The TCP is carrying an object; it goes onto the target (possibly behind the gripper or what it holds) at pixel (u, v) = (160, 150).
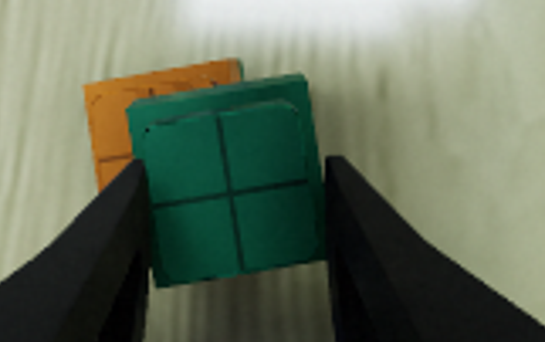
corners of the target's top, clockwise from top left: [86, 95], [214, 73], [237, 207], [106, 228]
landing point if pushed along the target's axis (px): [237, 161]

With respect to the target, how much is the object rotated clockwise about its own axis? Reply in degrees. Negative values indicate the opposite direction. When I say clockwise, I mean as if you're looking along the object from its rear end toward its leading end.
+1

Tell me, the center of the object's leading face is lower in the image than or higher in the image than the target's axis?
lower

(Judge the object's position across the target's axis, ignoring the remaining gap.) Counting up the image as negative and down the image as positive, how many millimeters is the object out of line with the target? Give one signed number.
+2.0 mm

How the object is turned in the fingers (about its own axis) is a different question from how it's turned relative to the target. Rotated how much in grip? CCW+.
+8°
